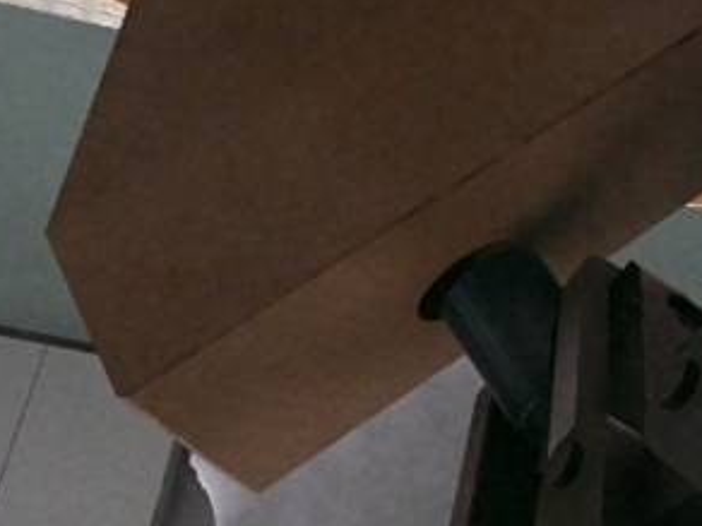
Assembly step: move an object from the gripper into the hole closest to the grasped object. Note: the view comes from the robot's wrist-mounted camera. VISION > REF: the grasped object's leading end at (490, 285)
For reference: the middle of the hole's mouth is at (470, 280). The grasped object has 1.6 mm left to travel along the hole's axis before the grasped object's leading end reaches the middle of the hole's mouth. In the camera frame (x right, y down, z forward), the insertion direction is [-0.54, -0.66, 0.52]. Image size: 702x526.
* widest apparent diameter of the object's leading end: 116 px
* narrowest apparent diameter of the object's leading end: 52 px
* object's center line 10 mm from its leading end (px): (528, 341)
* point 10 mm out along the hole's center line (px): (510, 339)
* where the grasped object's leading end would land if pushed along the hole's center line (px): (483, 276)
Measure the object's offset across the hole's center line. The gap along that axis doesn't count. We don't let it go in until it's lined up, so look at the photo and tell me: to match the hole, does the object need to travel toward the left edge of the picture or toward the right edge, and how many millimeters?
Toward the left edge, 2 mm
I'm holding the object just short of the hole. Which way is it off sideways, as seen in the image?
Right.
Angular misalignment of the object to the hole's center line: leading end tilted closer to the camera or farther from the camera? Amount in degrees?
6° farther
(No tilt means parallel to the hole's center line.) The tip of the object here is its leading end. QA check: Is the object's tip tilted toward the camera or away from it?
The tip is tilted 6° away from the camera.
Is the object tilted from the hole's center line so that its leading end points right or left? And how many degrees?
0°
